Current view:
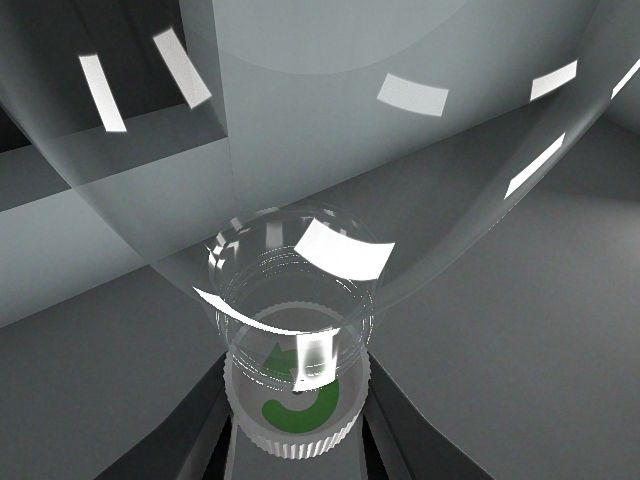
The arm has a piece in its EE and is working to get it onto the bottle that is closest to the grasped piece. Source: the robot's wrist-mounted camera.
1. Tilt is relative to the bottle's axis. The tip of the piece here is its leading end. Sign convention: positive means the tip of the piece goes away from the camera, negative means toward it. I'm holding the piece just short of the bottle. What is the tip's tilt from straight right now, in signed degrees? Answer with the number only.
-6
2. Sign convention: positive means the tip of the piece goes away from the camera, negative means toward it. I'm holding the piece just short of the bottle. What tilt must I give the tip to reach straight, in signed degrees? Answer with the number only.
6
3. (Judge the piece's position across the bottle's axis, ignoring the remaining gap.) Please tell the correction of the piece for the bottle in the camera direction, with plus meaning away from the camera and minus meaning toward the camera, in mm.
+3.2 mm
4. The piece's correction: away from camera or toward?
Away from the camera.
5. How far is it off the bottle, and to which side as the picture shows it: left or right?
0.8 mm to the right
